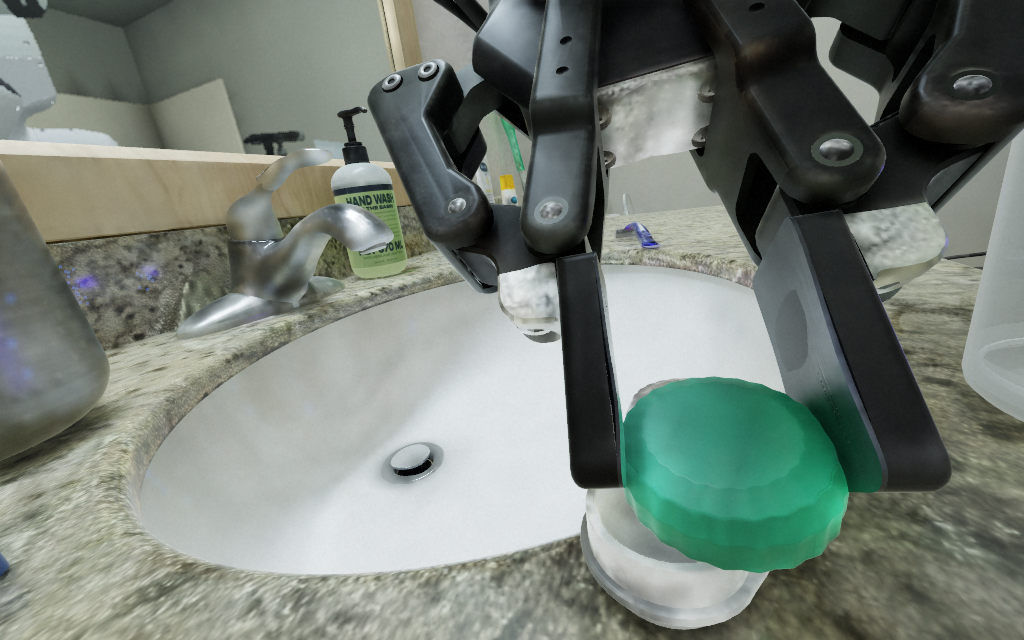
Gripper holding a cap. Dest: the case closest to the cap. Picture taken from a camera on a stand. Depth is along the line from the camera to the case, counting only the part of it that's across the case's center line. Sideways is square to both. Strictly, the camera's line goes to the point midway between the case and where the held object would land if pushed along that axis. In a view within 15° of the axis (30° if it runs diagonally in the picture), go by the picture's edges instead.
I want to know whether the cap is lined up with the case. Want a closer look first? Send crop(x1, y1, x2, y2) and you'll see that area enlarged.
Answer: crop(380, 120, 900, 640)
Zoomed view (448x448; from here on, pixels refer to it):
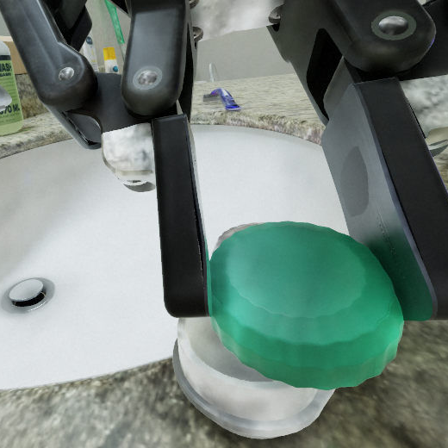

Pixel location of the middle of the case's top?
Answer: [243, 329]

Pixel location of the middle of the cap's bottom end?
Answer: [292, 304]

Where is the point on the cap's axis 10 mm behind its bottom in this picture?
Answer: [289, 266]

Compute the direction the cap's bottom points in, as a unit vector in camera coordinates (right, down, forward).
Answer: [0.27, 0.86, 0.44]

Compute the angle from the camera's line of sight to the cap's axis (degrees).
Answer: 40°

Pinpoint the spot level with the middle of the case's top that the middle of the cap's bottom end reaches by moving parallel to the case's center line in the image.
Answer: [291, 333]

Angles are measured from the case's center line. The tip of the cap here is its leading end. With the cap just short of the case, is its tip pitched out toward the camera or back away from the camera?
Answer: Back away from the camera

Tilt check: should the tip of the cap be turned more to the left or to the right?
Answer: left

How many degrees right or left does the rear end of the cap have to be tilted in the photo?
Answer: 4° right.

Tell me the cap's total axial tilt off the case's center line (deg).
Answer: 13°
